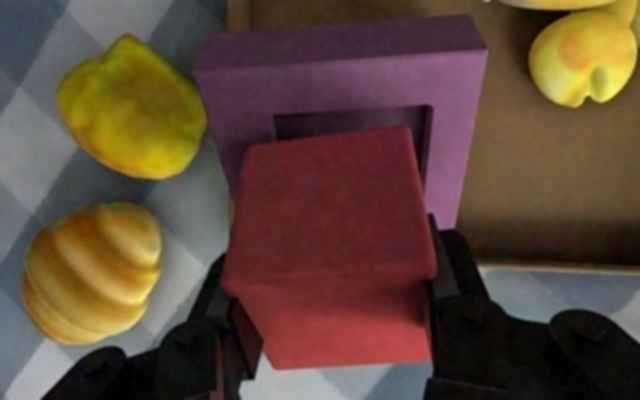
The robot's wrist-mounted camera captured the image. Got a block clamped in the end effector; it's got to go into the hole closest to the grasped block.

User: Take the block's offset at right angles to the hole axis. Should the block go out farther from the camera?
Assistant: No
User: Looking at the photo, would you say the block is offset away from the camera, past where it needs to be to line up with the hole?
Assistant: Yes
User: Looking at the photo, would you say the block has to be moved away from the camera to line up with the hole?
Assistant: No
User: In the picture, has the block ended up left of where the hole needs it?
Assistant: Yes
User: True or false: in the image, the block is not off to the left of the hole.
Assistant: False
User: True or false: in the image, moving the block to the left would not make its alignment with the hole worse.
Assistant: False
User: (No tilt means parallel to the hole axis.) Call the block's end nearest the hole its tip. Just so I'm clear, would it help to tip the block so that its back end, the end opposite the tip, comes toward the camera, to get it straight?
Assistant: Yes
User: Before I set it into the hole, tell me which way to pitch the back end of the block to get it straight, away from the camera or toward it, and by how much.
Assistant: Toward the camera by 2°
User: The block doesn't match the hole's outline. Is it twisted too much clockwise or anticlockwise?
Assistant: anticlockwise
